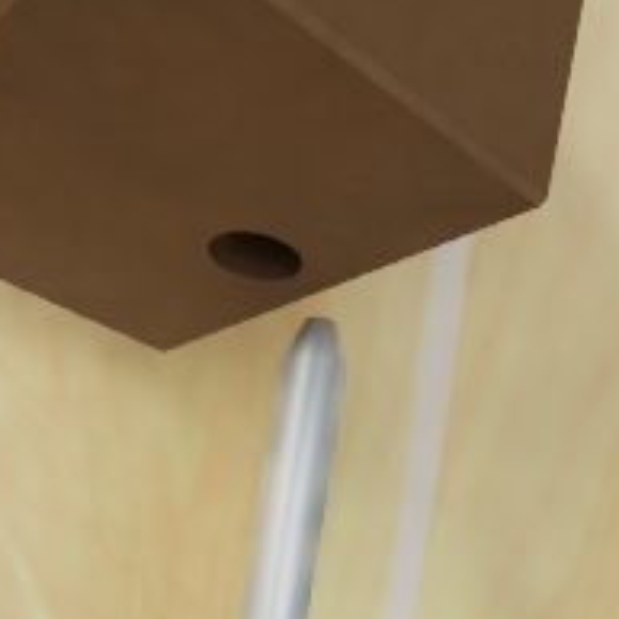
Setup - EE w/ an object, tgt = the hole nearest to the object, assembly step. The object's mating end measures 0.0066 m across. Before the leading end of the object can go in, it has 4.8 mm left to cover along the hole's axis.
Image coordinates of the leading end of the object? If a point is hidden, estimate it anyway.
(321, 322)
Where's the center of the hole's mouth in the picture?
(255, 257)
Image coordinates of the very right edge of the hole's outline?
(302, 265)
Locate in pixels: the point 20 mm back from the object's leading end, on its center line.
(282, 543)
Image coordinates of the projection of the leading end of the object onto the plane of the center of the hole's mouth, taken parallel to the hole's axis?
(330, 269)
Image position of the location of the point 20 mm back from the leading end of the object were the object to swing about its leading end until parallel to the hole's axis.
(284, 541)
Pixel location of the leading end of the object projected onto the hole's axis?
(246, 310)
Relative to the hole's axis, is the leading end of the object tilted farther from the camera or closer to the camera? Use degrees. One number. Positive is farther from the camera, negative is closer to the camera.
-4
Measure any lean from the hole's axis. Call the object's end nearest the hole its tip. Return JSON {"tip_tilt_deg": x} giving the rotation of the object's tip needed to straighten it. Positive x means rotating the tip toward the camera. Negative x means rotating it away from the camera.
{"tip_tilt_deg": -4}
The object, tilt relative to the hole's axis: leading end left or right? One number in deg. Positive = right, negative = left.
0
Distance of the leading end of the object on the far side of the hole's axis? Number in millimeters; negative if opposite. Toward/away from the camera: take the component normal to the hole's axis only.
-0.1
